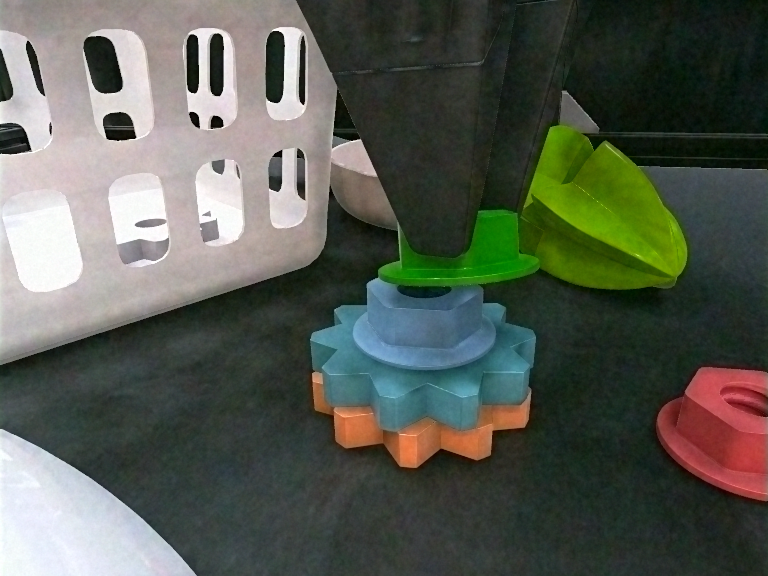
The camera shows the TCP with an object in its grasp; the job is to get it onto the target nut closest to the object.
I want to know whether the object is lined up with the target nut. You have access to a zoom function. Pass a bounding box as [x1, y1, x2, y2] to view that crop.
[280, 110, 660, 490]
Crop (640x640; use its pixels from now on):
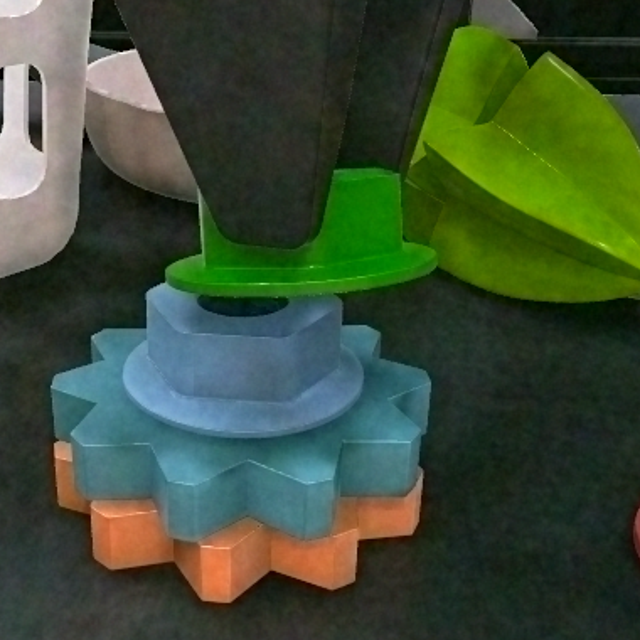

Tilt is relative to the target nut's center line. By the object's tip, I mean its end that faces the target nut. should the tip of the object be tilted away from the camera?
yes

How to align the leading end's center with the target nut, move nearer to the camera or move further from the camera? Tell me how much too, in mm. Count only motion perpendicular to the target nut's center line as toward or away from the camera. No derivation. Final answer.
Further, 6 mm

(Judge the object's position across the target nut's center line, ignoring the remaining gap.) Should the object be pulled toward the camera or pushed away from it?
pushed

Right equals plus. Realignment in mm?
-7 mm

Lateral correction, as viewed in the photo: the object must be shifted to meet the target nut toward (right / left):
Left

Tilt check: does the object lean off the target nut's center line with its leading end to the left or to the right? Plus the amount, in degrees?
Right, 5 degrees

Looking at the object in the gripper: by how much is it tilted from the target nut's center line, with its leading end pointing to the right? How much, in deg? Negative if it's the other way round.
5
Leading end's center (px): (299, 273)
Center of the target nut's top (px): (243, 296)
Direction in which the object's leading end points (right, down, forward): [0.08, 0.98, 0.18]
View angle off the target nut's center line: 66 degrees
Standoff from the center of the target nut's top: 6 mm
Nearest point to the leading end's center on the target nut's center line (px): (243, 255)
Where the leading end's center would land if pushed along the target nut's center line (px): (297, 316)
